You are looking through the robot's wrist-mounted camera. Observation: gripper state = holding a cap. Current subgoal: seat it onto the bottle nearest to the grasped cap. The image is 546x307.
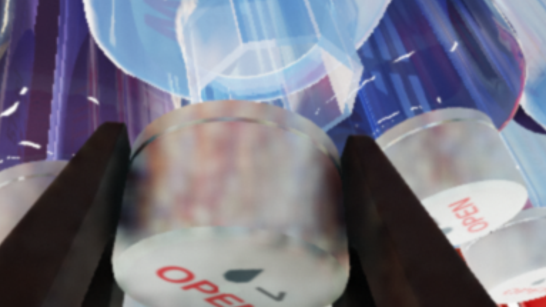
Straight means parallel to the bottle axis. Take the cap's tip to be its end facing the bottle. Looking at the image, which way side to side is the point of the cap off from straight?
Right
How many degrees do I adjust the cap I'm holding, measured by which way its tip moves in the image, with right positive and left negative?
-10°
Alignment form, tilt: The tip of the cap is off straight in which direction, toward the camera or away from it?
The tip is off straight by 4° away from the camera.
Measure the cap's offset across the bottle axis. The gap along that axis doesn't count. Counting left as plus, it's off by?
8 mm
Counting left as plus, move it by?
-8 mm
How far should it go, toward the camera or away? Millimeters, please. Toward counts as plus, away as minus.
+7 mm
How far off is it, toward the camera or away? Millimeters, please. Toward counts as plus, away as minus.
-7 mm
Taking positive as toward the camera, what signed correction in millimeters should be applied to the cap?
+7 mm
